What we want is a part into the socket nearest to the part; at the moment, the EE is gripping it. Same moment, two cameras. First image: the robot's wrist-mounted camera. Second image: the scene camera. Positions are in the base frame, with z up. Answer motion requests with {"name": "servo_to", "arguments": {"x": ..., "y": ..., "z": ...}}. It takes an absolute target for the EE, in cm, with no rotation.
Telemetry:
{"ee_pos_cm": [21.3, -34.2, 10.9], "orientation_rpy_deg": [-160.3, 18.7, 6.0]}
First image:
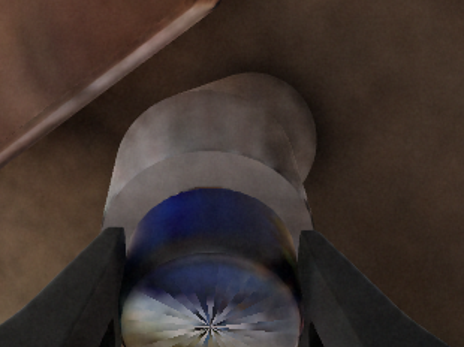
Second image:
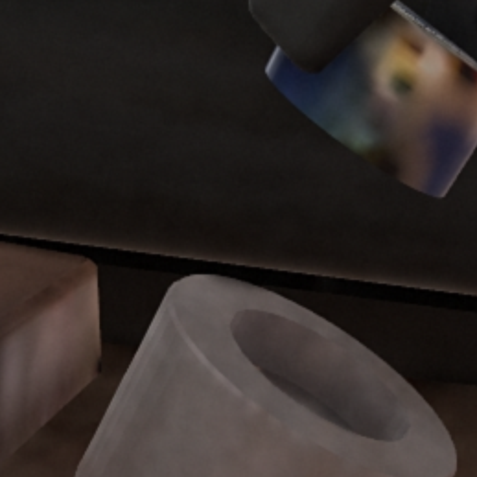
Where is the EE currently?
[21.3, -34.2, 10.9]
